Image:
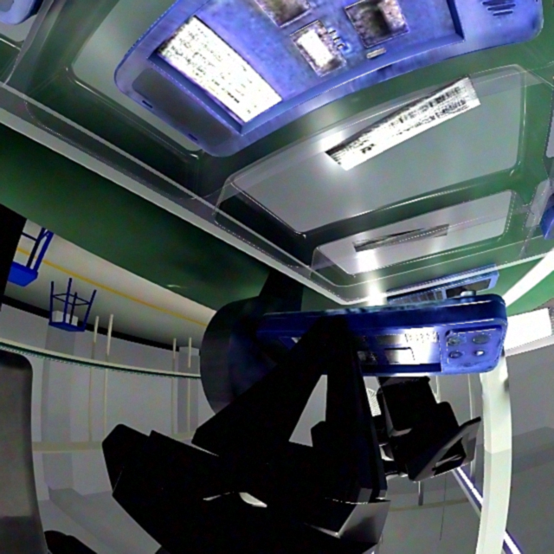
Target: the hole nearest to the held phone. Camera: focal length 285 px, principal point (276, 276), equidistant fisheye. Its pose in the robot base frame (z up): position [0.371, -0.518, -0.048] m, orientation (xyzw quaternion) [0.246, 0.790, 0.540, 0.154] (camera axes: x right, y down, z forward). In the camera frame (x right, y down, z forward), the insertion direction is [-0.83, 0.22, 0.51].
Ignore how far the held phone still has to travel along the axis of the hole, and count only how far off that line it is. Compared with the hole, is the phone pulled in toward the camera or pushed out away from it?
Pulled in
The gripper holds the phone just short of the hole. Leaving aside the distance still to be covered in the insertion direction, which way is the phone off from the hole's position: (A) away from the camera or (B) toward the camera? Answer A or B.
B
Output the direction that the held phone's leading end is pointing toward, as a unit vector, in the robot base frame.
[0.99, 0.02, -0.12]
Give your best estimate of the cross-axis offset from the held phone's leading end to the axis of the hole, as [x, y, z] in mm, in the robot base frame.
[0.0, 3.7, 11.0]
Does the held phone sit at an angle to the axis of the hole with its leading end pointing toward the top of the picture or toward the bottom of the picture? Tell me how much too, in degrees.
up, 6°
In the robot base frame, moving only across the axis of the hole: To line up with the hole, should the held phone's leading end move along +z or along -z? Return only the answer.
+z
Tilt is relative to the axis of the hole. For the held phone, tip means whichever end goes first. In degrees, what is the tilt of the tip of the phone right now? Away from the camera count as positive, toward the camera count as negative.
+2°
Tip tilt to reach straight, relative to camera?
2° toward the camera.
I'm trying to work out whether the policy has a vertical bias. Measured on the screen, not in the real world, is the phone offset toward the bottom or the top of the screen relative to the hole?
Top
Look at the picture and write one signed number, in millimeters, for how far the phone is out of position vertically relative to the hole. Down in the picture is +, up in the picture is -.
-11.4 mm
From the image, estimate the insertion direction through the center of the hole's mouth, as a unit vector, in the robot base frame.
[1.00, 0.00, 0.00]
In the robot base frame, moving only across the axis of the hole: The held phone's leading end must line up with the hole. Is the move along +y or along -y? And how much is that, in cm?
+y, 0.37 cm
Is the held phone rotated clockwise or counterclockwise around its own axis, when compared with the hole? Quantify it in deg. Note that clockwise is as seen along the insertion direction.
counterclockwise, 2°
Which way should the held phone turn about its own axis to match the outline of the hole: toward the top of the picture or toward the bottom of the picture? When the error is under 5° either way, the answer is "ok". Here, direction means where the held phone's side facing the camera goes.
ok
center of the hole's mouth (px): (277, 363)
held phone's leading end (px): (276, 346)
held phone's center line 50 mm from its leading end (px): (352, 346)
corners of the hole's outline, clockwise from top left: (255, 329), (300, 372), (296, 392), (248, 352)
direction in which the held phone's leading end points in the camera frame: [-0.82, 0.12, 0.57]
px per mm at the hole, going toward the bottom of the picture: 1.6
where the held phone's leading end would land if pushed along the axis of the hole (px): (273, 346)
